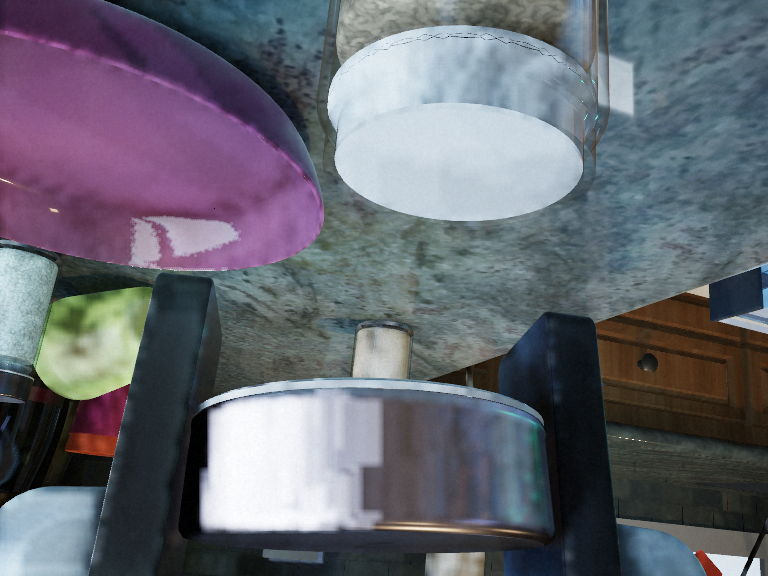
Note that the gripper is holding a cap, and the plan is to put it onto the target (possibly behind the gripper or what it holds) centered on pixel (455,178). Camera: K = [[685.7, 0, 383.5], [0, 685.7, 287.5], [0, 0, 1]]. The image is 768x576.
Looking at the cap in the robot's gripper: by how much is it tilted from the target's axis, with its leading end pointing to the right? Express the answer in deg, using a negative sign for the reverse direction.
-5
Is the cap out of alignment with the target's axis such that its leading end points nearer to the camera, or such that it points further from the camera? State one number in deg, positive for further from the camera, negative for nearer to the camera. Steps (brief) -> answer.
If it were straight, the cap would be seen about 84° from end-on
It's seen about 78° from end-on
Its rear end leans 84 - 78 = 6° nearer to the camera, so its leading end points further from the camera
Answer: +6
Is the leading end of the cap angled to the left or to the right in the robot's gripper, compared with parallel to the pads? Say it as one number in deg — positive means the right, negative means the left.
-3
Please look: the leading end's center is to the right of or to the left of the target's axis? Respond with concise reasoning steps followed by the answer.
Leading end at [368, 425], target at [455, 178]
Gap along the axis ≈ 37.7 mm
Pushed straight on, it lands at [395, 165]
Its miss has a component of 61.3 px to the left
Scale that way ≈ 6.77 px/mm
Offset = 61.3 / 6.77 = 9.1 mm
Answer: Left
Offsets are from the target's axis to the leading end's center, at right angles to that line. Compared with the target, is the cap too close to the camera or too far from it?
Too close
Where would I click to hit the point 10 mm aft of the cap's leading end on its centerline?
[366, 505]
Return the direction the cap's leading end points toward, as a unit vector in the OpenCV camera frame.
[0.01, -0.92, 0.40]
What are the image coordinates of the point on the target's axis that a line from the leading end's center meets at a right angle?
[437, 433]
